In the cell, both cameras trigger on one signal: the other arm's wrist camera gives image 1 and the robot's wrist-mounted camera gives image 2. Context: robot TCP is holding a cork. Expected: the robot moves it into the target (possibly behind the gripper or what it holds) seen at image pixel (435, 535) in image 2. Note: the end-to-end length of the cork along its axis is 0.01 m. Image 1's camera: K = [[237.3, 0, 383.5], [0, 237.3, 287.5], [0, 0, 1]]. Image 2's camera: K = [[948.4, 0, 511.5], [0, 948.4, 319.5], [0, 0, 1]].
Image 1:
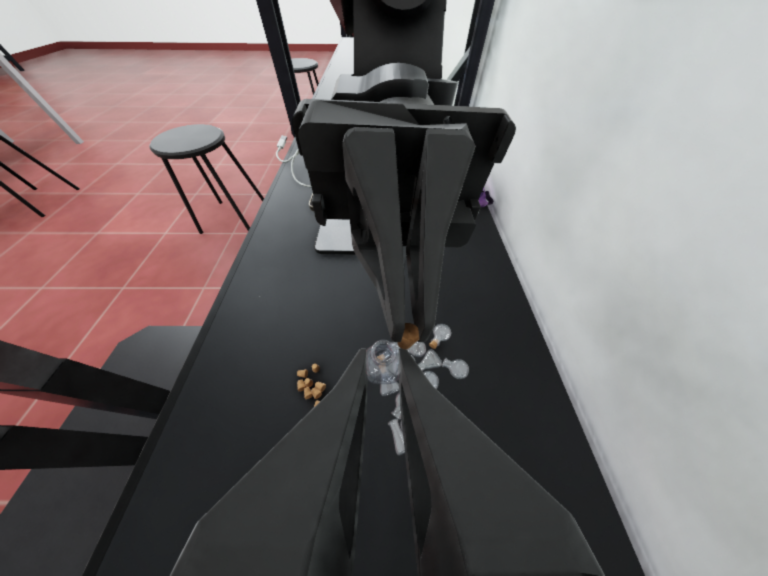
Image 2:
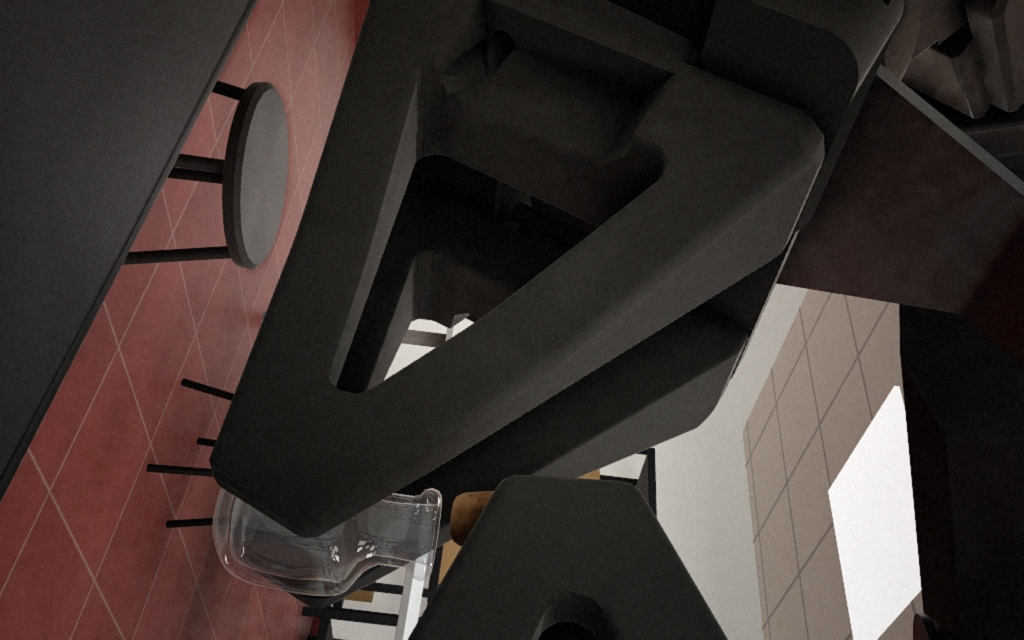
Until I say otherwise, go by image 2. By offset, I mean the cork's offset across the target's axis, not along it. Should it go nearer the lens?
No

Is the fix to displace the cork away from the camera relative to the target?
Yes

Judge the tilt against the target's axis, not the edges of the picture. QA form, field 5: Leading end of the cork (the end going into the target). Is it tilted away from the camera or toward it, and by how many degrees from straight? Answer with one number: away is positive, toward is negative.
14°

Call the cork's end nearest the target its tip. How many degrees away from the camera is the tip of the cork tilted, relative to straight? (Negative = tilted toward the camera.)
14°

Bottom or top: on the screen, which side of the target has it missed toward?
top

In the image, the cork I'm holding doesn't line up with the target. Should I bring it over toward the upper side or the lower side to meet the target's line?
lower

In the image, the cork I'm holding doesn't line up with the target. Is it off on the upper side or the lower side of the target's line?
upper
